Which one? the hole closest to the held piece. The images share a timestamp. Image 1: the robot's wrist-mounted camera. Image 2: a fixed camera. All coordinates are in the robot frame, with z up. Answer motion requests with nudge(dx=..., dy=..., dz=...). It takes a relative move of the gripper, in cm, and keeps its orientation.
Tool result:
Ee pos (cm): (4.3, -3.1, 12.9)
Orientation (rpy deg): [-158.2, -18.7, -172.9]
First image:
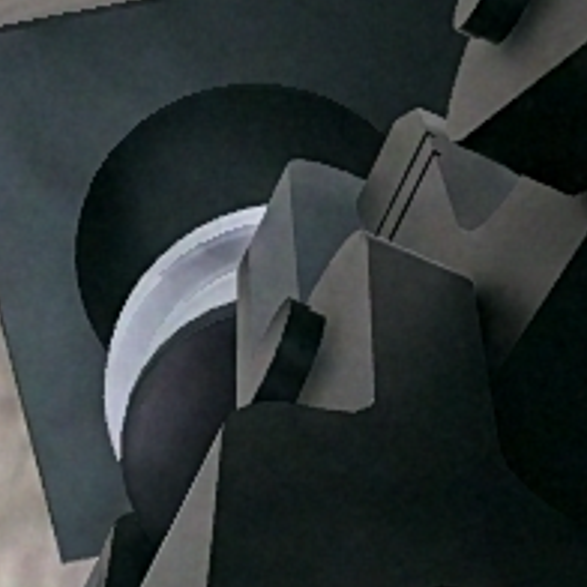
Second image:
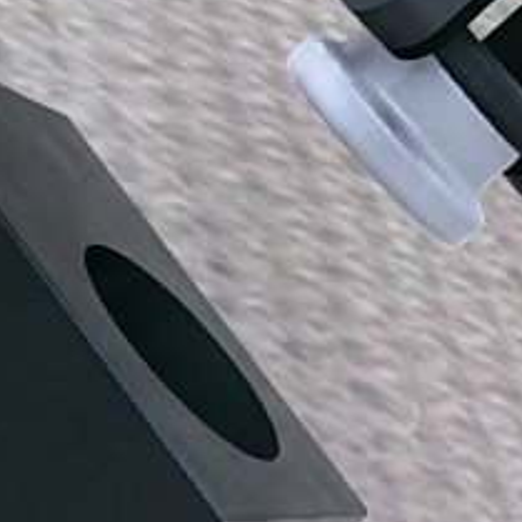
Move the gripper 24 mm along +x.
nudge(dx=2.4, dy=0.0, dz=0.0)
